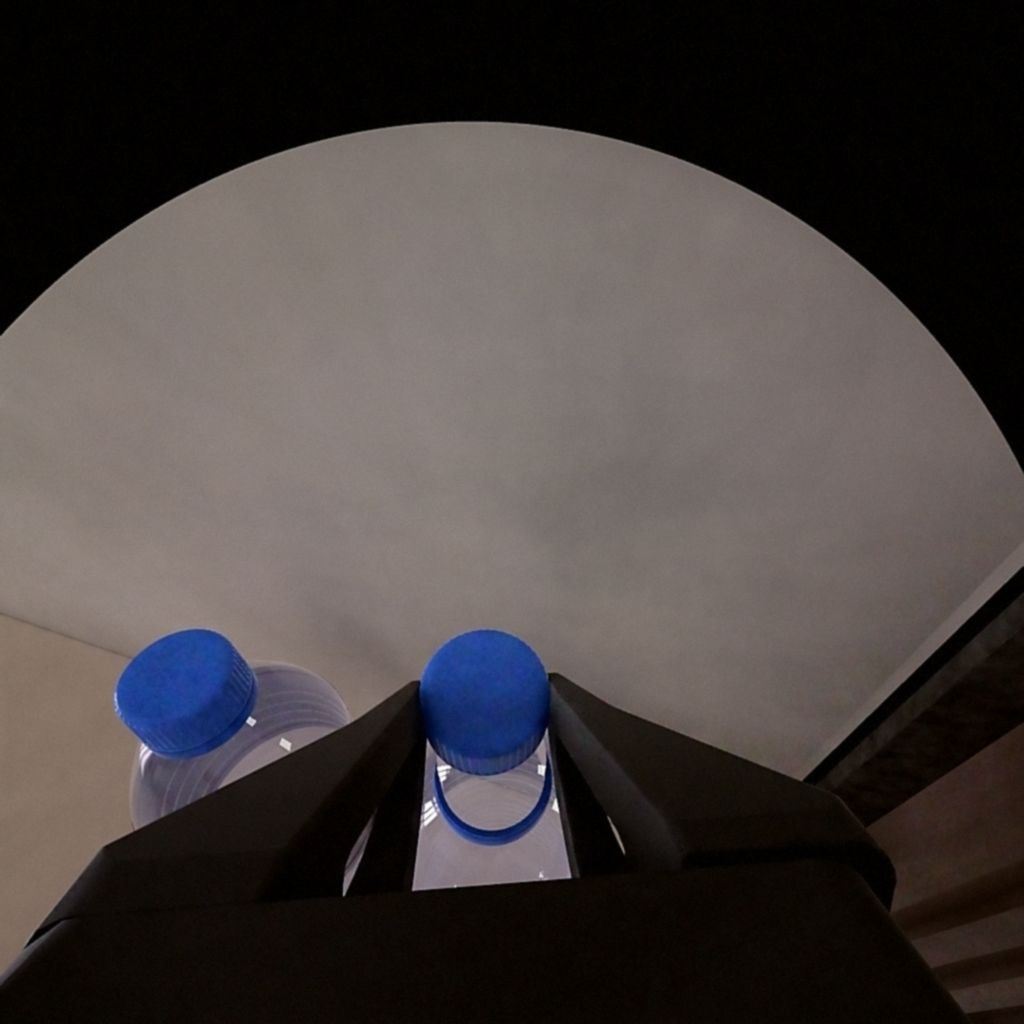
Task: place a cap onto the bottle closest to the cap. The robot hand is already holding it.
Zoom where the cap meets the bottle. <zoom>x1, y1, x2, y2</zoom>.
<zoom>350, 610, 640, 900</zoom>
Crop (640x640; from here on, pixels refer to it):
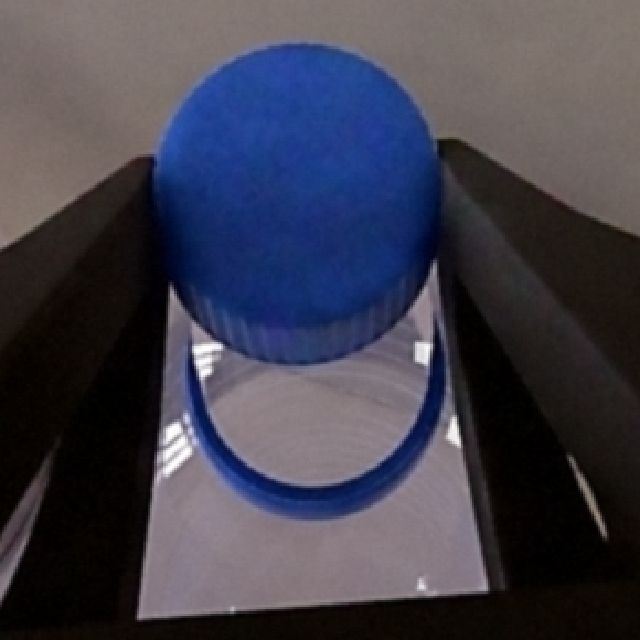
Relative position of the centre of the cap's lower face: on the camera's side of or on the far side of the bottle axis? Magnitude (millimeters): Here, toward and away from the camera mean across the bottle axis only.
Far side, 7.6 mm
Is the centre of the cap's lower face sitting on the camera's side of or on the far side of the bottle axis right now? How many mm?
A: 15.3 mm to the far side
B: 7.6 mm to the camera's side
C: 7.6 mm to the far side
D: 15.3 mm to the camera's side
C
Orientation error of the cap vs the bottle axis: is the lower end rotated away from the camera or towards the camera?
Away
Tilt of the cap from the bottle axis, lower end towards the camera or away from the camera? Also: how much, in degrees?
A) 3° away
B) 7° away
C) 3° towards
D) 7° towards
B
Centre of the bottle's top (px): (312, 319)
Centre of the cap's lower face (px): (300, 215)
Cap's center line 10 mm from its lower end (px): (297, 181)
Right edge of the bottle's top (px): (433, 307)
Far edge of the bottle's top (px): (305, 204)
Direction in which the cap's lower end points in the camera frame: [-0.01, 0.63, 0.77]
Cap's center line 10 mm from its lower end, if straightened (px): (297, 169)
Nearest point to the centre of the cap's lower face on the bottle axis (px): (310, 286)
